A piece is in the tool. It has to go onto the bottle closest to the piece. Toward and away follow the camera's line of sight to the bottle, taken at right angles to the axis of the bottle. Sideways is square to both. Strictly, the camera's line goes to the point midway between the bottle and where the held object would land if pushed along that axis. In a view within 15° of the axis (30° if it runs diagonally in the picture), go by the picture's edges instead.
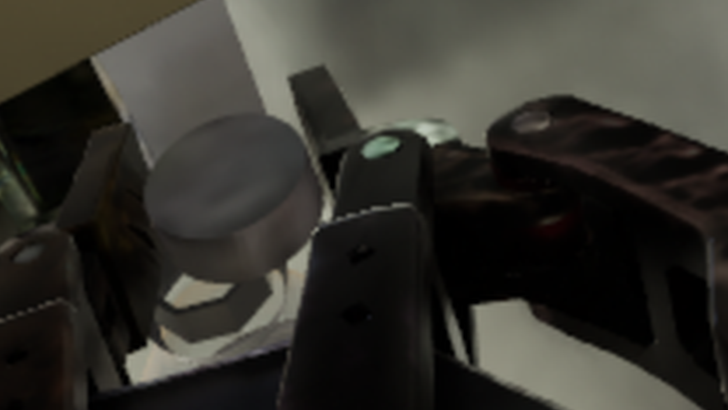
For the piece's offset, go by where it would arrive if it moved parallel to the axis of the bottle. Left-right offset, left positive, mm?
-10 mm
